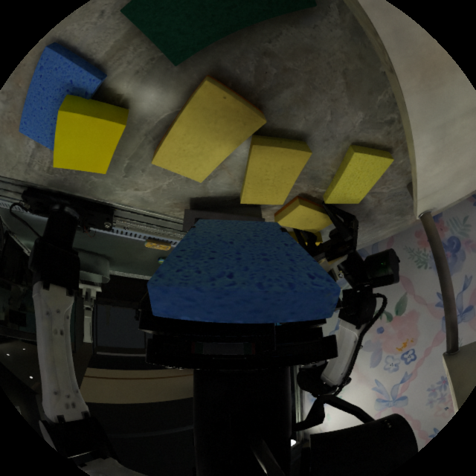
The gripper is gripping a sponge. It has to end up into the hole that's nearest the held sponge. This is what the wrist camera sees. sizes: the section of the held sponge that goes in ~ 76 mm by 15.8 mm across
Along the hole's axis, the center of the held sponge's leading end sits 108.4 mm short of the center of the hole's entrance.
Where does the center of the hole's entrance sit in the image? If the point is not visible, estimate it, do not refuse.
(219, 226)
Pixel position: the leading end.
(238, 228)
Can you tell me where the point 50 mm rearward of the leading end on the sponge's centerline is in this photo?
(240, 245)
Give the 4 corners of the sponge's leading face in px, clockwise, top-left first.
(198, 218), (277, 222), (276, 237), (199, 234)
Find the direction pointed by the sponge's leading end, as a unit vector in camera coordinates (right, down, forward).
[-0.02, -0.29, 0.96]
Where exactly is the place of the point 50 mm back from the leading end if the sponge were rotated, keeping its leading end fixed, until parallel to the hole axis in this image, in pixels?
(239, 232)
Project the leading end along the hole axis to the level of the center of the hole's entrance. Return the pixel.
(237, 224)
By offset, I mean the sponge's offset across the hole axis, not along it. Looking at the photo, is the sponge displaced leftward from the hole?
No
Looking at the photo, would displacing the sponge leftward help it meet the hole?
Yes
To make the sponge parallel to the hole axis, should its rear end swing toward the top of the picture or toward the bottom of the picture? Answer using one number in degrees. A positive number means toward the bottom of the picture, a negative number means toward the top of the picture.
-10.7
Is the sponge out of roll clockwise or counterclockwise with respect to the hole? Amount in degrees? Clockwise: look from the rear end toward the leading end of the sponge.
Counterclockwise, 4.6°
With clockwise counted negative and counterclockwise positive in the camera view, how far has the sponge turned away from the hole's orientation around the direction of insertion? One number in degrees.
+4.6°
